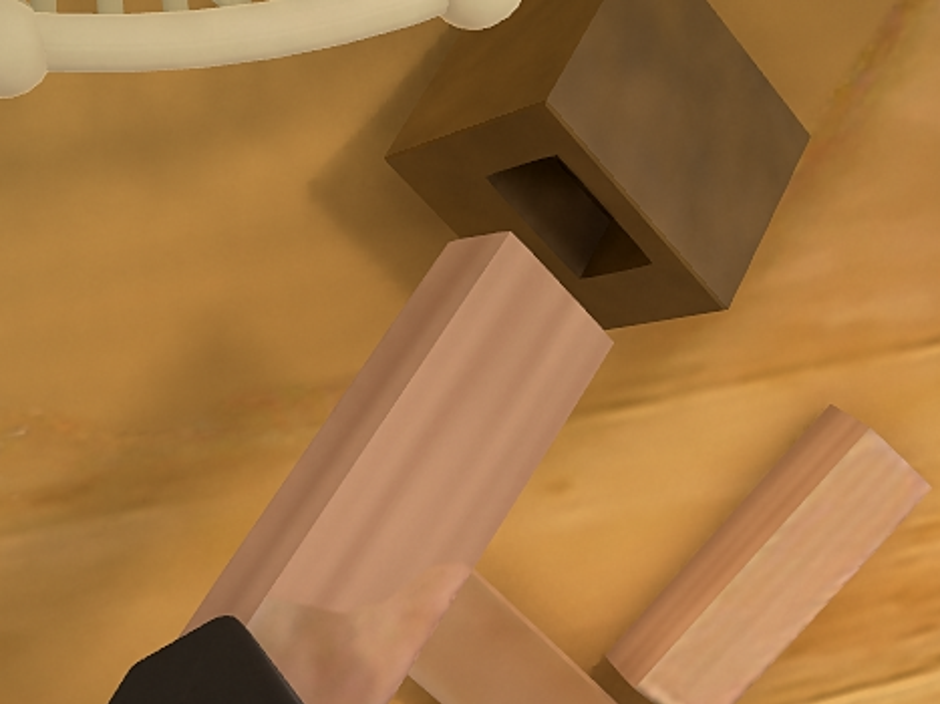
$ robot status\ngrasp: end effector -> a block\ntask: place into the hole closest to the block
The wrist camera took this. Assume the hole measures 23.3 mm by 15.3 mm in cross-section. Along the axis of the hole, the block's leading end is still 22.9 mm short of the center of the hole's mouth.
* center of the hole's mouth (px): (568, 220)
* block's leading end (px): (532, 290)
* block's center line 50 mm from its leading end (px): (324, 607)
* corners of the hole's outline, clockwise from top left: (483, 176), (556, 153), (654, 264), (579, 280)
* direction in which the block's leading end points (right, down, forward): [0.54, -0.80, 0.28]
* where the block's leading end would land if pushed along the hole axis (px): (602, 160)

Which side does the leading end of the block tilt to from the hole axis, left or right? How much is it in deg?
right, 4°

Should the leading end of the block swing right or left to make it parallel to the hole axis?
left

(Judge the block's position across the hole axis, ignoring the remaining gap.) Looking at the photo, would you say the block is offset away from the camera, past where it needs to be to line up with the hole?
No

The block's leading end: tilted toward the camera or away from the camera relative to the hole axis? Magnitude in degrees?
toward, 5°

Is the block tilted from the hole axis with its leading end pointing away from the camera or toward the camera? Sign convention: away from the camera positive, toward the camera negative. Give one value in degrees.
-5

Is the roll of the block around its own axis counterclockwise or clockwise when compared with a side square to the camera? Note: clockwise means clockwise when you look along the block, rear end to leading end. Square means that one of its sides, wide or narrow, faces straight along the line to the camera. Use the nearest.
clockwise
